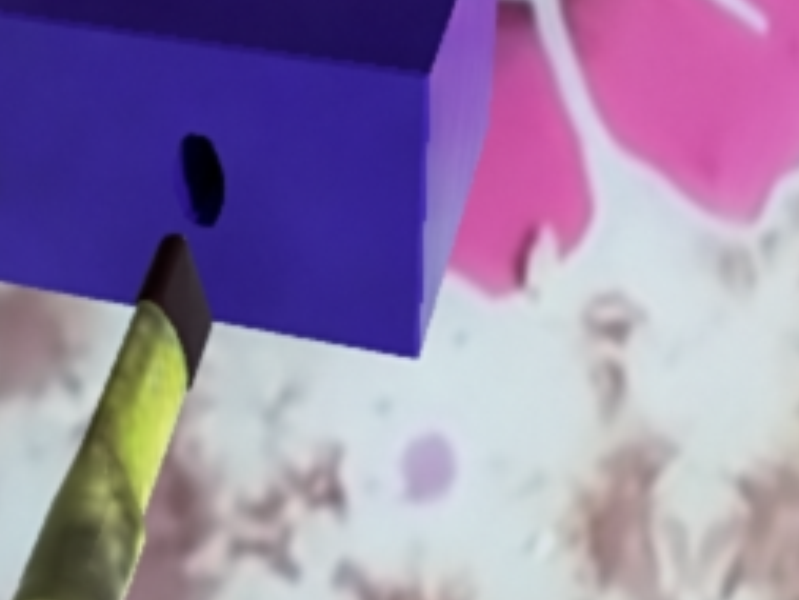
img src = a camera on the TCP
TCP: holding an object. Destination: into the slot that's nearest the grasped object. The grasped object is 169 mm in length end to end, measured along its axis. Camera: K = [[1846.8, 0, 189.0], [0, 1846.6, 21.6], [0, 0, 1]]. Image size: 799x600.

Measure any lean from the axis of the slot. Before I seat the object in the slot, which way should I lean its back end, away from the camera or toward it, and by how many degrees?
Away from the camera, by 6.8 degrees.
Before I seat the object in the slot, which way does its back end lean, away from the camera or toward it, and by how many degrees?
Toward the camera, by 6.8 degrees.
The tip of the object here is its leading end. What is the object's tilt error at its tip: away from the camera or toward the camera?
The tip is off by 6.8° away from the camera.
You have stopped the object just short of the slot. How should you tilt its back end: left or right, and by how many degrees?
Left, 2.8°
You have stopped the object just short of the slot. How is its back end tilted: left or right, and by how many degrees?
Right, 2.8°
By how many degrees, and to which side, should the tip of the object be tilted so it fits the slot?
2.8° to the right
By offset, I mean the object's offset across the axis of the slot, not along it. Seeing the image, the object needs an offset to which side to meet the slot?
The left
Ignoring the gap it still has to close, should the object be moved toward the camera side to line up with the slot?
No
